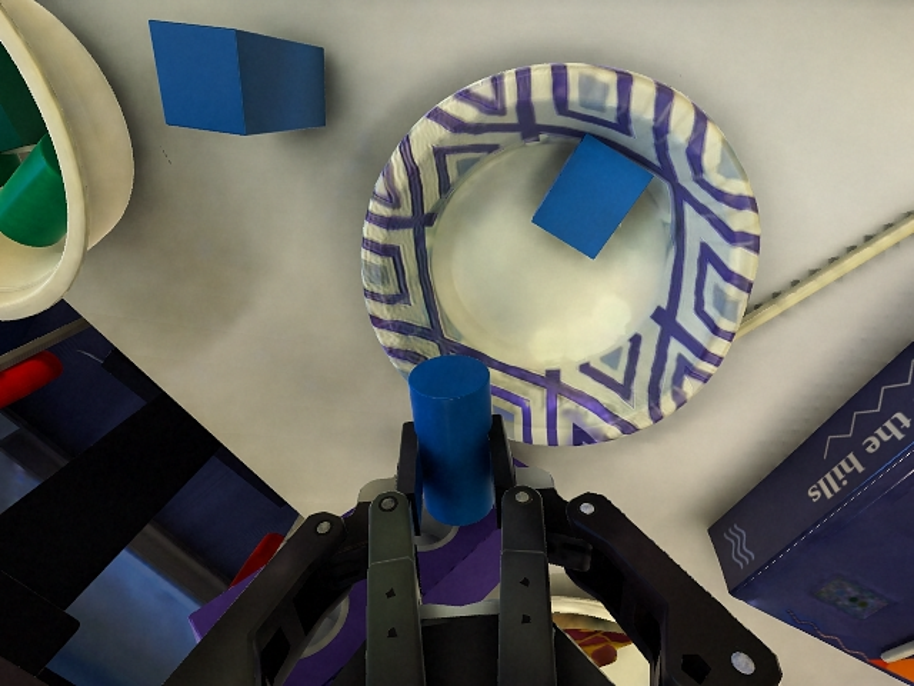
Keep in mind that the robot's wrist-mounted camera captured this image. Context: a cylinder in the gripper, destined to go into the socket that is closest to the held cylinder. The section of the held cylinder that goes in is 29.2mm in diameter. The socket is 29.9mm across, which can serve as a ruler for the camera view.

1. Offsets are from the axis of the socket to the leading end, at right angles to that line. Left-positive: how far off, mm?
-16.3 mm
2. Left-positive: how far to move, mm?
16.3 mm
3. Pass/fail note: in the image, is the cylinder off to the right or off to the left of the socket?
Off to the right
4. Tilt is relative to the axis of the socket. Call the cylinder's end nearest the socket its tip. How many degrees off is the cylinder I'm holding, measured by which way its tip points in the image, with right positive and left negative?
7°
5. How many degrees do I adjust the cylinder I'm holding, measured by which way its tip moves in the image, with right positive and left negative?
-7°
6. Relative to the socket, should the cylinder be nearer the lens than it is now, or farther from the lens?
Farther
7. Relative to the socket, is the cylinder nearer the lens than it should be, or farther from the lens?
Nearer
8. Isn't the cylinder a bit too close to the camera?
Yes
